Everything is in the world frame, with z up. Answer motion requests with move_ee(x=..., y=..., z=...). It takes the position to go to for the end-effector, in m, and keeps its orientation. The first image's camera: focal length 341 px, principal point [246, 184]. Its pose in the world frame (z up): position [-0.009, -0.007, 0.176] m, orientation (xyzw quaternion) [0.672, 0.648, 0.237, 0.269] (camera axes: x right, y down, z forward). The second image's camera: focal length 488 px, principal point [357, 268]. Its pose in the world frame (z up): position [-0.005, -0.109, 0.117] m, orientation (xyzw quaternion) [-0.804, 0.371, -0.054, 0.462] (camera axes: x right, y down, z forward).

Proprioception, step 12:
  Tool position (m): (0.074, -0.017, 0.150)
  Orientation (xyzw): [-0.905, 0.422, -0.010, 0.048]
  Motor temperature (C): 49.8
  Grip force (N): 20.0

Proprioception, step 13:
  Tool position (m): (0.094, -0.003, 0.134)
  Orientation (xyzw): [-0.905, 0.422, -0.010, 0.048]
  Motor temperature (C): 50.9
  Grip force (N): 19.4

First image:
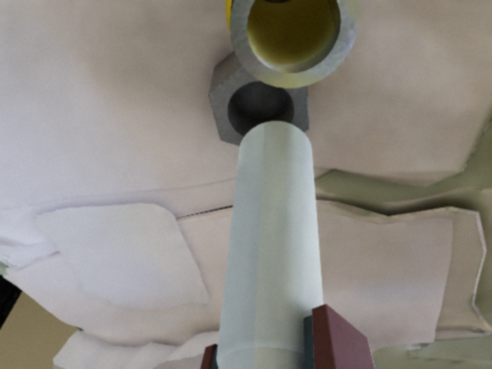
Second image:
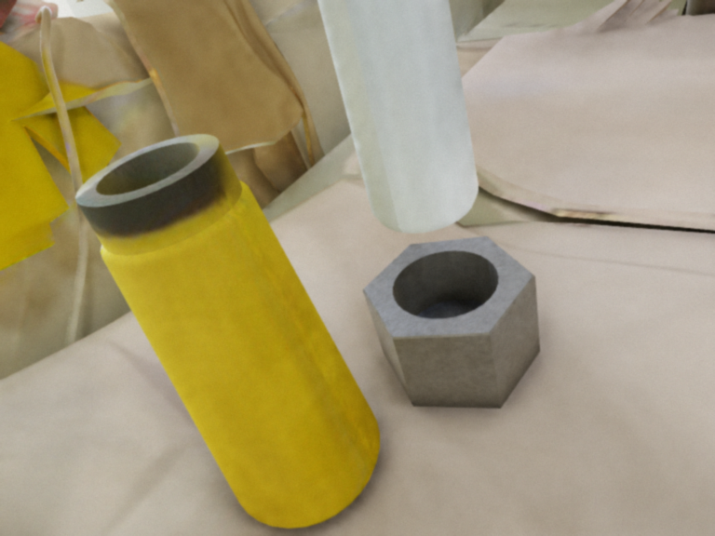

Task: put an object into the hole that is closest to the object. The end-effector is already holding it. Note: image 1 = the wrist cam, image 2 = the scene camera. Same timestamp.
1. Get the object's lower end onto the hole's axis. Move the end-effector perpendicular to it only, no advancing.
move_ee(x=0.089, y=-0.010, z=0.134)

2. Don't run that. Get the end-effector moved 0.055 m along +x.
move_ee(x=0.149, y=-0.003, z=0.134)
